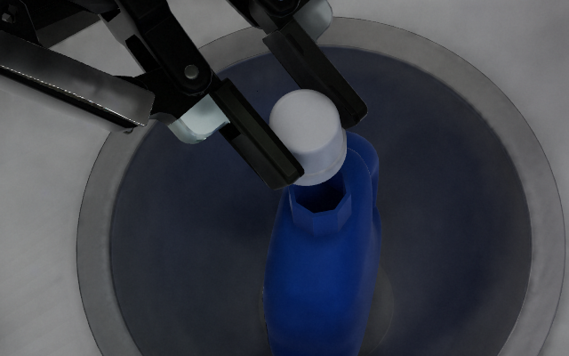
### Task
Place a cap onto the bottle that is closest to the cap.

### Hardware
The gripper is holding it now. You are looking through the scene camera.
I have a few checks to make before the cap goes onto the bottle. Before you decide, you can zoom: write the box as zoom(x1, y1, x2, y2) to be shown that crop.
zoom(200, 70, 400, 270)
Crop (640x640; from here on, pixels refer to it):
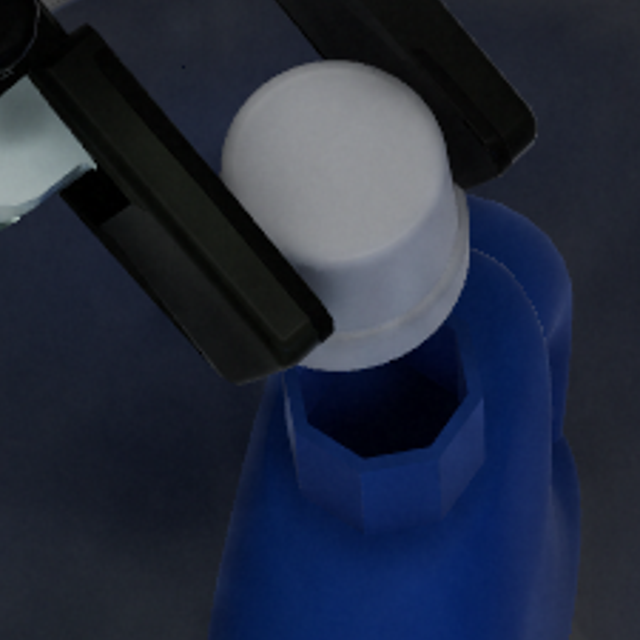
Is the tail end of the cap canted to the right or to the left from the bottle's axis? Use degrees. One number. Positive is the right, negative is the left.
0.0
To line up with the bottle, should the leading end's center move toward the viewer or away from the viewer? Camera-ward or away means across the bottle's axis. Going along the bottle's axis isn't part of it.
Toward
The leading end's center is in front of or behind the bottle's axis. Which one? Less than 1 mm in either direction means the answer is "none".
Behind
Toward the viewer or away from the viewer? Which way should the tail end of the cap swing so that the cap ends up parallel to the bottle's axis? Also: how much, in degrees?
Away, 0.4 degrees
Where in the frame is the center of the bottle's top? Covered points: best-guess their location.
[382, 376]
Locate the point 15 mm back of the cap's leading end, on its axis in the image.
[335, 192]
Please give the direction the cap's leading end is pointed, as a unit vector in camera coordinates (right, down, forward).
[0.03, 0.36, 0.93]
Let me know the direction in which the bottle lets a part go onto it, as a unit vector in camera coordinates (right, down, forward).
[0.04, 0.37, 0.93]
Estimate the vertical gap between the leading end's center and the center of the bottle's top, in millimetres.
6.8 mm
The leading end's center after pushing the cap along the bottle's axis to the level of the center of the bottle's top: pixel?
[341, 277]
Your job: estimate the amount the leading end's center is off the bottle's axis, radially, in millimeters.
11.3 mm
